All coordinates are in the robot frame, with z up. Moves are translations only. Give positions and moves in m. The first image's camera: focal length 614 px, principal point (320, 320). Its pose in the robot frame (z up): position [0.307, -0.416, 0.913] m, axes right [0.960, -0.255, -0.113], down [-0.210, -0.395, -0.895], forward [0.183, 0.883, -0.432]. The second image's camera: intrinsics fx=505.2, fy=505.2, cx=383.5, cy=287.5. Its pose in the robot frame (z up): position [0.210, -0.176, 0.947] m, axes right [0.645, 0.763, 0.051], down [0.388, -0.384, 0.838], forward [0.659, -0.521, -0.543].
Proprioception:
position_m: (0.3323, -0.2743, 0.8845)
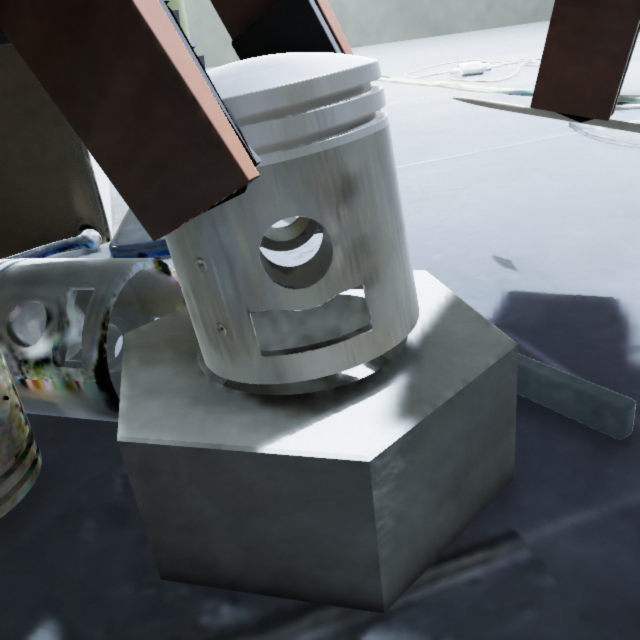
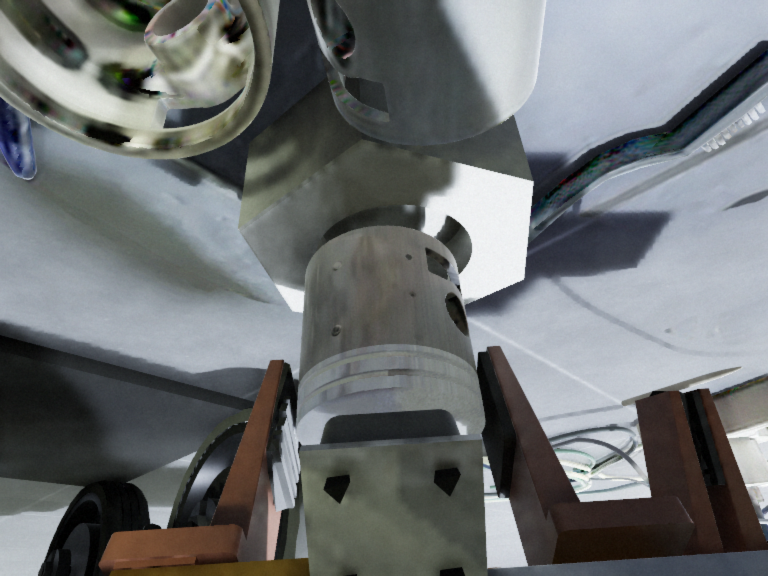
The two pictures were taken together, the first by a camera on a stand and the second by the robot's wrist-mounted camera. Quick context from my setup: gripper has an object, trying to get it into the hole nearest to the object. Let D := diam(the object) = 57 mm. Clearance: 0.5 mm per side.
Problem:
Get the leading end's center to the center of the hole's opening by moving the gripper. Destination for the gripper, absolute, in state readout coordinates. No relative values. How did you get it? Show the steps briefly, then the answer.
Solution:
Now at (0.3323, -0.2743, 0.8845)
Move by (-0.0012, 0.0075, -0.0059)
x: 0.3323 - 0.0012 = 0.3311
y: -0.2743 + 0.0075 = -0.2668
z: 0.8845 - 0.0059 = 0.8786
Final answer: (0.3311, -0.2668, 0.8786)
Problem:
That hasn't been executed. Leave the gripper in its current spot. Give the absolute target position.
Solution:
(0.3323, -0.2743, 0.8845)
